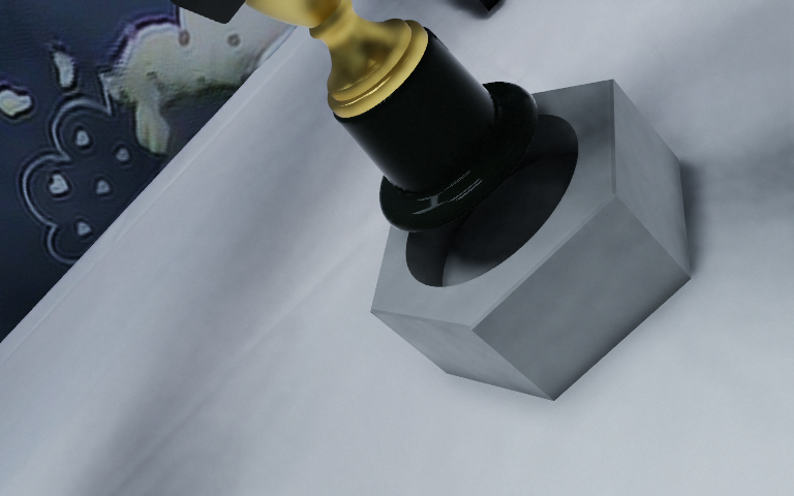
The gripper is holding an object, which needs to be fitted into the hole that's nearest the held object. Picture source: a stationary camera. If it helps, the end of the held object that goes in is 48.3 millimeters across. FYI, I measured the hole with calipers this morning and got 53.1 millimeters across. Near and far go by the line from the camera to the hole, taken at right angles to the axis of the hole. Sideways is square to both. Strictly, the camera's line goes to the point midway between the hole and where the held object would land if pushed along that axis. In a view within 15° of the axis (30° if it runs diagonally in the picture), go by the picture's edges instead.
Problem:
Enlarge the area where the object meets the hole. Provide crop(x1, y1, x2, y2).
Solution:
crop(200, 0, 620, 420)
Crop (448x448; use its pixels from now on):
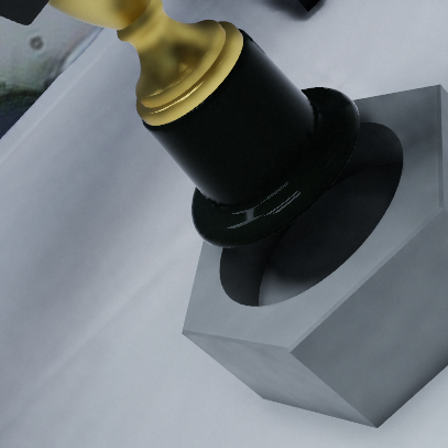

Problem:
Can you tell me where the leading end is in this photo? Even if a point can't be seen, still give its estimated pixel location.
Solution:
(273, 168)

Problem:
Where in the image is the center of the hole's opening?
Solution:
(305, 211)

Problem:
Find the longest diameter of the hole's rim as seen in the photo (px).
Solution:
232 px

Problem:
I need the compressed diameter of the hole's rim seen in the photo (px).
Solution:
115 px

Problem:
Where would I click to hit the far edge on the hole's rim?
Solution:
(269, 174)

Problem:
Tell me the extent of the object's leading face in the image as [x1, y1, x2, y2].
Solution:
[195, 92, 360, 248]

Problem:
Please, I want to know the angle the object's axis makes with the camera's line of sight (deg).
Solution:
61°

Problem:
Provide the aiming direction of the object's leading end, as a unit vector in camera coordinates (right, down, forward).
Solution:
[0.62, 0.59, 0.52]

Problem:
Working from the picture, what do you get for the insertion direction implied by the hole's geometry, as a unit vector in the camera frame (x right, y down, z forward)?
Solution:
[0.67, 0.58, 0.46]

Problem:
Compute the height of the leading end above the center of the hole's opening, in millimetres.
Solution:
7 mm

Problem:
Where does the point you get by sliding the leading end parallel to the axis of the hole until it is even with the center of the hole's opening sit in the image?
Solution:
(291, 185)

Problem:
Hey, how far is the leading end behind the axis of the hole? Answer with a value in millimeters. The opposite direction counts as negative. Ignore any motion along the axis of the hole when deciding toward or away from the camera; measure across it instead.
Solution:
14

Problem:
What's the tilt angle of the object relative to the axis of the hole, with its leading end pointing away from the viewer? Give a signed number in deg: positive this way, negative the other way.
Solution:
3

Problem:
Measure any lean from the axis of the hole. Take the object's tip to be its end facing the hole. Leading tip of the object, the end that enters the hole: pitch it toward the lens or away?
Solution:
Toward the lens

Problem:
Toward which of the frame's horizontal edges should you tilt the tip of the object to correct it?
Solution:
Toward the top edge

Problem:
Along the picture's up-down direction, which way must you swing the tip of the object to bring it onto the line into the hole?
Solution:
Upward
